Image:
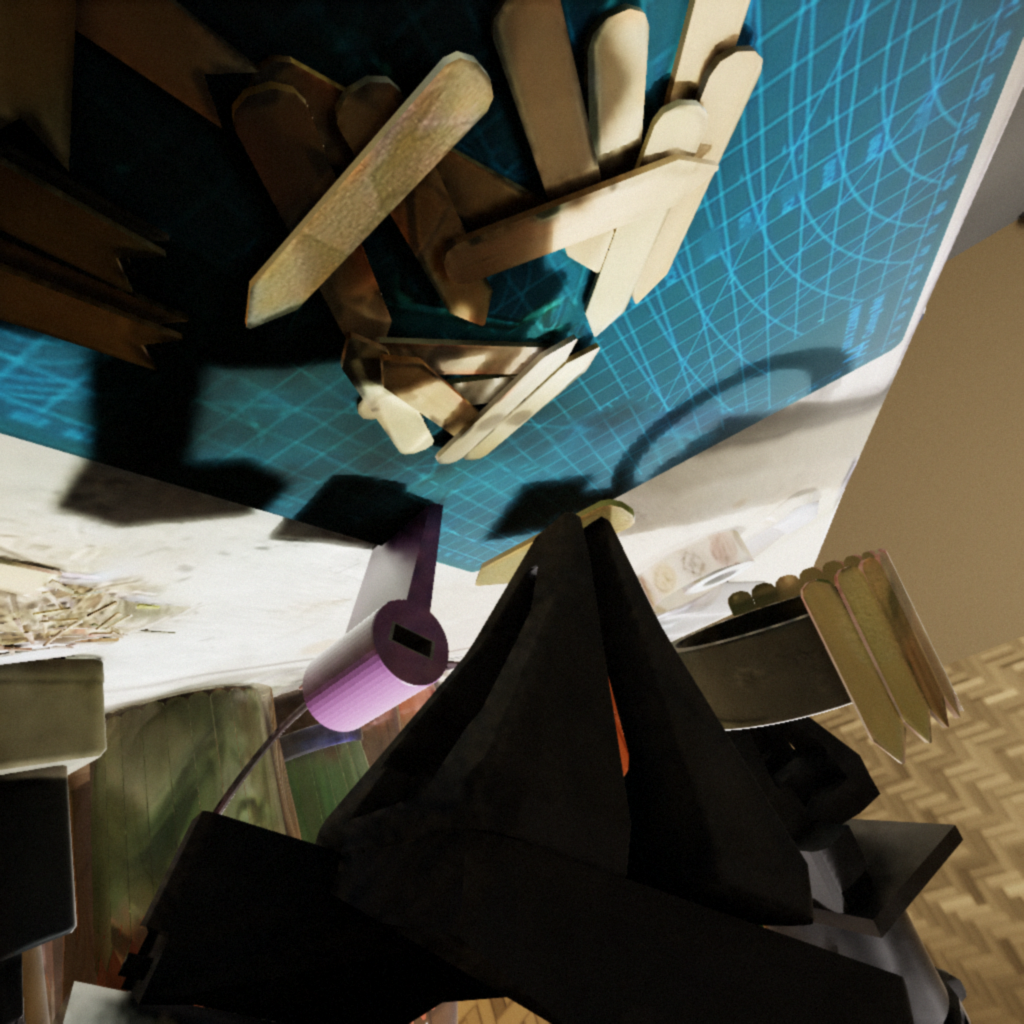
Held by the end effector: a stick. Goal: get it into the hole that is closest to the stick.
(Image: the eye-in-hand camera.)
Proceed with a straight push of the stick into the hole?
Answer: No. Tilt the stick's rear end 6 deg up in the image and 11 deg away from the camera, pivoting on its leading end. Roll it 2 deg clockwise, as seen from its rear end. Move the stick 3.4 mm down in the image and 3.8 mm toward the camera. Then slide it straight in.
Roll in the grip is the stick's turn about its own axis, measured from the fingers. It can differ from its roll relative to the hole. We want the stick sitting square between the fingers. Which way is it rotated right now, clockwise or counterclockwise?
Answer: Right now it's rotated counterclockwise, by 5°.
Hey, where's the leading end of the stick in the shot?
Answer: (476, 583)
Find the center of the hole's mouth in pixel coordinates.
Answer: (412, 640)
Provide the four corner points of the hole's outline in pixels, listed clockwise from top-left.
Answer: (395, 623), (432, 642), (429, 657), (392, 639)
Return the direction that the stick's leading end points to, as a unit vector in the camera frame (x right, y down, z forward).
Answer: [-0.63, 0.37, 0.68]
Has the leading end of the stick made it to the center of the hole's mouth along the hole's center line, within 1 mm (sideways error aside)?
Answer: no
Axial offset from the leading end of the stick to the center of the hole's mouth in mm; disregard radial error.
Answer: 30.8 mm
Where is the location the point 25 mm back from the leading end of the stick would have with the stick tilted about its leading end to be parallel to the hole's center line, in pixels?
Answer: (537, 540)
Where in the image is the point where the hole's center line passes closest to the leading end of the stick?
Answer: (476, 597)
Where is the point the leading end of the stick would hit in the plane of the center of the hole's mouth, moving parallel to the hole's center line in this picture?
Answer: (414, 626)
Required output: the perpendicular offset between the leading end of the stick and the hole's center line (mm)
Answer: 5.1 mm
